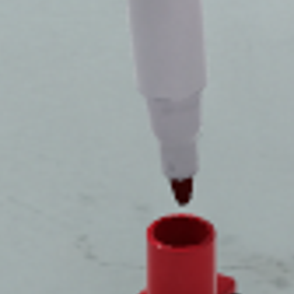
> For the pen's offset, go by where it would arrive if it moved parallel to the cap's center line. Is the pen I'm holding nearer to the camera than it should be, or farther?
It's farther than it should be.

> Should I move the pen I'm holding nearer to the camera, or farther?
I should move it nearer.

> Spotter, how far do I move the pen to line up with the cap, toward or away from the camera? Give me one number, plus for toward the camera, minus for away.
+2.9 mm

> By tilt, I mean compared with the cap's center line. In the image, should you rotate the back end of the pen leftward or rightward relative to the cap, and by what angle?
Rightward, 4°

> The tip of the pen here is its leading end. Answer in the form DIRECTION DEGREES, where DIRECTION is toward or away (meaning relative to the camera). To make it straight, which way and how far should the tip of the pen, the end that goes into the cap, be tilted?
toward 3

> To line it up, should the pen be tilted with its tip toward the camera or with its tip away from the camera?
Tilt it 3° with its tip toward the camera.

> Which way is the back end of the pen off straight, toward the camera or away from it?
Toward the camera, by 3°.
